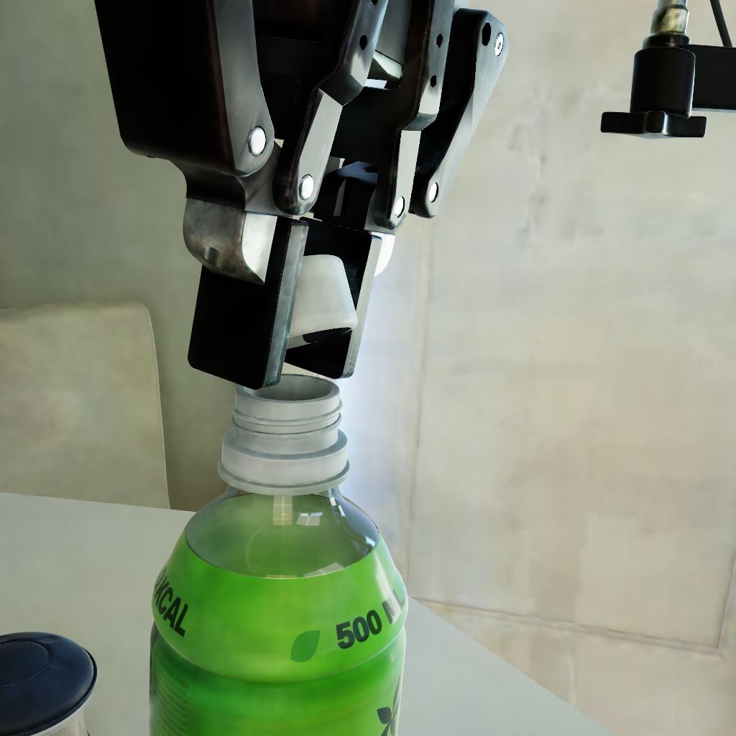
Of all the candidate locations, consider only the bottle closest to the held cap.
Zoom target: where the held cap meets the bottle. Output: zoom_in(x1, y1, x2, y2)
zoom_in(160, 270, 380, 490)
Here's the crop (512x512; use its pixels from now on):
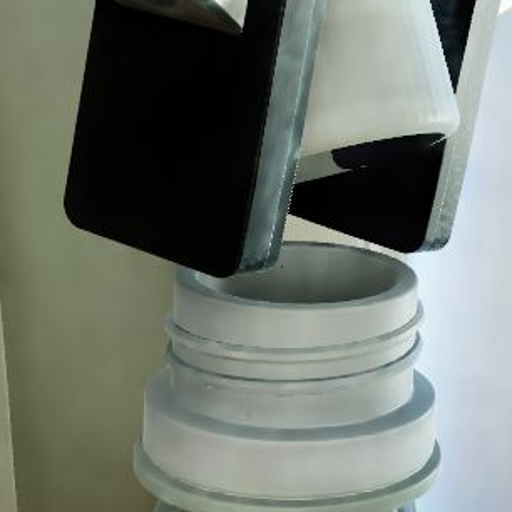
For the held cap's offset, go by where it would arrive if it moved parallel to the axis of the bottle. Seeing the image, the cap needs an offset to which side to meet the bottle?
The left
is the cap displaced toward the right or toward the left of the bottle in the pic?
toward the right
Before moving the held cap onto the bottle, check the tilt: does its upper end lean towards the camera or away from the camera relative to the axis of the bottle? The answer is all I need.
Away
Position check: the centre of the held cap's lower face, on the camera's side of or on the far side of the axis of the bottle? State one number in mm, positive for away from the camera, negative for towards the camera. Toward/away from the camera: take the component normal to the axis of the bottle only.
0
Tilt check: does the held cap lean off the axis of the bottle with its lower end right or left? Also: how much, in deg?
Right, 15°
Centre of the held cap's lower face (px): [320, 165]
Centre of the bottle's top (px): [297, 272]
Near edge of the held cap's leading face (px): [308, 153]
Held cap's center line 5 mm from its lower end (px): [309, 118]
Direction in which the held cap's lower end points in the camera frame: [0.24, 0.97, -0.04]
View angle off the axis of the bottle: 73°
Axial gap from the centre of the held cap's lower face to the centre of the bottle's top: 12 mm
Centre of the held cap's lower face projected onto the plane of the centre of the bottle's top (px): [317, 273]
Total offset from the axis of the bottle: 2 mm
